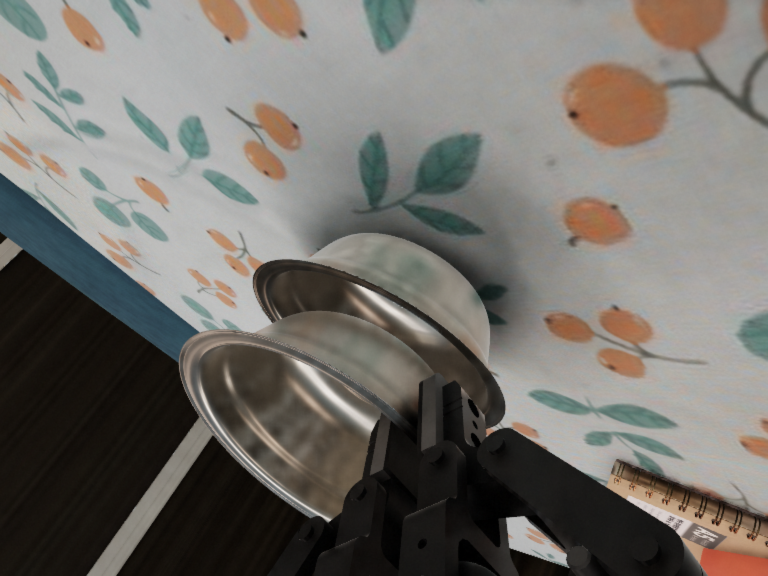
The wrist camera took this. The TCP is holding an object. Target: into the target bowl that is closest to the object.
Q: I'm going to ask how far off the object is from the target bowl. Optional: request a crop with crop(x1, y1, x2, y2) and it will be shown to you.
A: crop(160, 146, 590, 576)
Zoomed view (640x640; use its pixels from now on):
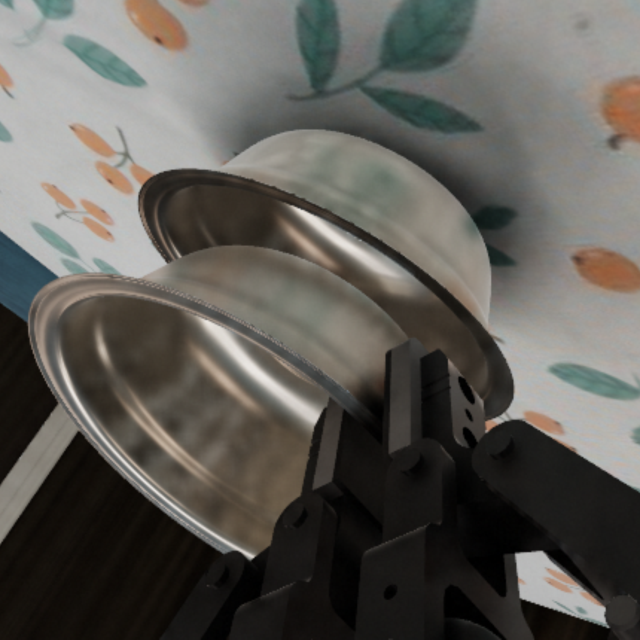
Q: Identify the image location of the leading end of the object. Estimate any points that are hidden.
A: (313, 340)
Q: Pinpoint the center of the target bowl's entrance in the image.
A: (316, 309)
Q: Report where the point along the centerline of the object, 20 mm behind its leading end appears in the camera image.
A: (279, 392)
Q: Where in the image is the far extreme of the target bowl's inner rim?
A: (289, 356)
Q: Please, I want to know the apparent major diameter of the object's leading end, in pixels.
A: 242
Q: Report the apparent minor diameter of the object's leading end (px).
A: 126
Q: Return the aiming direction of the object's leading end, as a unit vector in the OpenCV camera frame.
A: [0.47, -0.62, 0.63]
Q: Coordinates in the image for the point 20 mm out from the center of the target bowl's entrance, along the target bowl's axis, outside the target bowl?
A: (285, 362)
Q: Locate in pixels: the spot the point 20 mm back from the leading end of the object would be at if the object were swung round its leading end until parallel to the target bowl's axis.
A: (279, 399)
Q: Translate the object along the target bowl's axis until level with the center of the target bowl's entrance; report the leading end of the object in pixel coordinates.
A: (336, 301)
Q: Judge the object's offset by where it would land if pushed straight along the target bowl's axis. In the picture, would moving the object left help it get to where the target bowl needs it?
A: Yes
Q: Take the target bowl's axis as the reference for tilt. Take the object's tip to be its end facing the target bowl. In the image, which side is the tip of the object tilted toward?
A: Right
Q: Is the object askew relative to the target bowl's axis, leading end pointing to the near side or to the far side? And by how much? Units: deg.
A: 12.7 degrees to the far side
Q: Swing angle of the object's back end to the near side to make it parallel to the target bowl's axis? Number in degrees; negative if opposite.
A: -12.7
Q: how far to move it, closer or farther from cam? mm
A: farther, 15.0 mm
